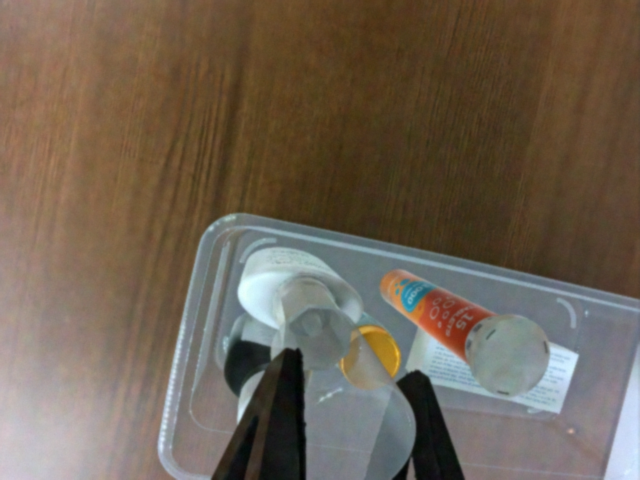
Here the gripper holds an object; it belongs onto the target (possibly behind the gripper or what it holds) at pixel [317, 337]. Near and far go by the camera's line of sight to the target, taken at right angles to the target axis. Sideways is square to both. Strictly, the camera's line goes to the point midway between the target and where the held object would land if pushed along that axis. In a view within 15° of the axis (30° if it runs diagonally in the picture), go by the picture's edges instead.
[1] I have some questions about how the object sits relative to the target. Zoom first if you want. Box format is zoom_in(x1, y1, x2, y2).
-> zoom_in(200, 210, 450, 460)
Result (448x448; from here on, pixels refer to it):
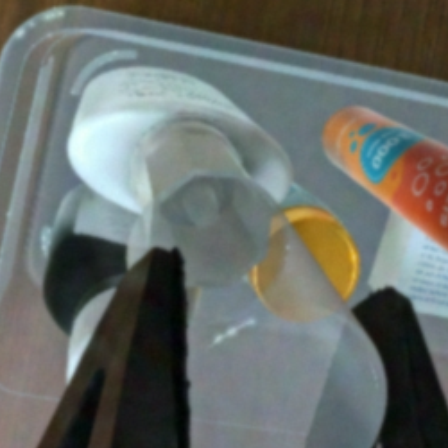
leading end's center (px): (209, 250)
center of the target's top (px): (211, 228)
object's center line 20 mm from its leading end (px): (233, 306)
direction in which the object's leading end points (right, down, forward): [-0.21, -0.18, 0.96]
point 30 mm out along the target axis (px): (239, 294)
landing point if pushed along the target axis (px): (205, 239)

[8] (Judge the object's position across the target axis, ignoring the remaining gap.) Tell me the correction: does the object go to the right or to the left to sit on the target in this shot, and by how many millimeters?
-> To the right, 1.9 millimeters

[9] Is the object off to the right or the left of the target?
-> It's off to the left.

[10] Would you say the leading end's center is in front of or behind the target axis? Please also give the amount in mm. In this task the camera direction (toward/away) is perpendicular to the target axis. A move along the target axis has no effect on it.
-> 1.5 mm behind

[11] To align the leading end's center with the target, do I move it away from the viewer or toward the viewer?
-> toward

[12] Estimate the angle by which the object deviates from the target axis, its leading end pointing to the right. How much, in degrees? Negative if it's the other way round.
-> -1

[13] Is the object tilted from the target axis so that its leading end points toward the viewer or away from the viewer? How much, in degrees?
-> 6 degrees toward
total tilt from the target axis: 6 degrees
